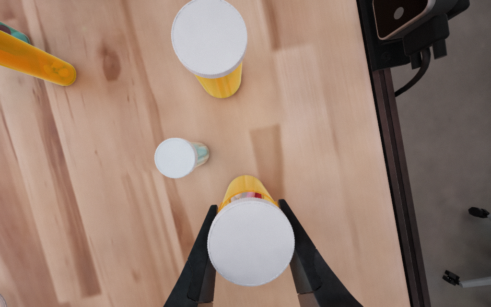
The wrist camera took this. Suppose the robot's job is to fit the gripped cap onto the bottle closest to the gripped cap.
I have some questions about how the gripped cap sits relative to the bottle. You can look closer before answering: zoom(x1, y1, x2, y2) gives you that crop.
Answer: zoom(190, 160, 330, 300)
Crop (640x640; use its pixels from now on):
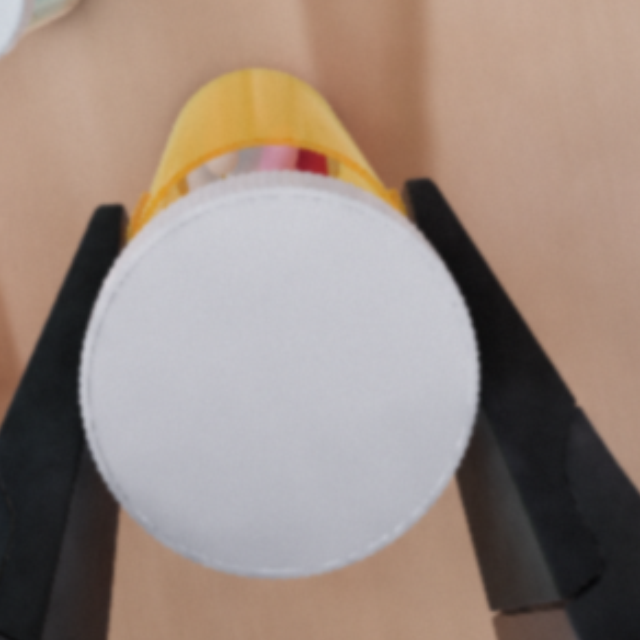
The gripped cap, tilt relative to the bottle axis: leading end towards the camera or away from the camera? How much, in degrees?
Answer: 0°
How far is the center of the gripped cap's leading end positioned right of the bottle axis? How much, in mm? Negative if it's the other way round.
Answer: -0.4
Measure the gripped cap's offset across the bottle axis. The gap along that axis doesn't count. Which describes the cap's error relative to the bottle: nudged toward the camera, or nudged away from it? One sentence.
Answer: It's nudged away from the camera.
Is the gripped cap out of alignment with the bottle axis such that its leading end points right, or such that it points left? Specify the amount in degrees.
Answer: 0°
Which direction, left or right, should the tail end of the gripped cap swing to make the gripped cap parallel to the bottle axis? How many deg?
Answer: 0°
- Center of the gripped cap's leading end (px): (278, 356)
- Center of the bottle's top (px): (272, 284)
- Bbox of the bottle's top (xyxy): [125, 139, 417, 427]
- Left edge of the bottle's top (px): (124, 303)
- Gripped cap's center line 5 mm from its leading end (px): (280, 379)
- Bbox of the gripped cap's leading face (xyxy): [88, 169, 464, 540]
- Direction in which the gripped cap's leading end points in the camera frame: [-0.04, -0.04, 1.00]
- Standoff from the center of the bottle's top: 15.4 mm
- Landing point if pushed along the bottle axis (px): (271, 298)
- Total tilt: 0°
